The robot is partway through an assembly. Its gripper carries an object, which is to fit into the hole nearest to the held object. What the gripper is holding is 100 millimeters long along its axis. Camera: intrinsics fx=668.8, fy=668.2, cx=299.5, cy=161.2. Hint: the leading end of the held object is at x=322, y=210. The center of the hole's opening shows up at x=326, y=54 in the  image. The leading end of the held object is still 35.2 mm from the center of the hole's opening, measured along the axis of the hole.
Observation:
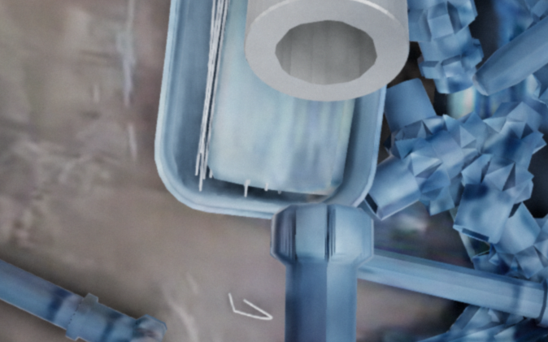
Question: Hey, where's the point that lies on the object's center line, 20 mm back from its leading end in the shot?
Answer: x=320, y=327

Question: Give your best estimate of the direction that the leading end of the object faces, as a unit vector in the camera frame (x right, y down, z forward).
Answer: [0.03, -0.97, 0.25]

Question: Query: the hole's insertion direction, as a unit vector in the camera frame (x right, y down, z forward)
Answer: [0.03, -0.87, 0.50]

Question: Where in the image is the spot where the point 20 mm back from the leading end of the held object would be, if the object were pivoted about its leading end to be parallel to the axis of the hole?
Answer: x=320, y=322

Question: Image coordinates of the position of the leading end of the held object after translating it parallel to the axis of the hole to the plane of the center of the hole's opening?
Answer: x=325, y=53

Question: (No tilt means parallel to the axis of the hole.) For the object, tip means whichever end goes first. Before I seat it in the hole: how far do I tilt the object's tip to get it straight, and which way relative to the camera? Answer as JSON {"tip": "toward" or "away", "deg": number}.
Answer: {"tip": "away", "deg": 15}

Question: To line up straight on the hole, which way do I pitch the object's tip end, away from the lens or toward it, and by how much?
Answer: Away from the lens, 15°

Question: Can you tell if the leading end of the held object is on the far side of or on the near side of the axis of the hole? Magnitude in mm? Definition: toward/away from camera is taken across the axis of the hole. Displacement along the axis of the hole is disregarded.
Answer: Near side, 0.3 mm
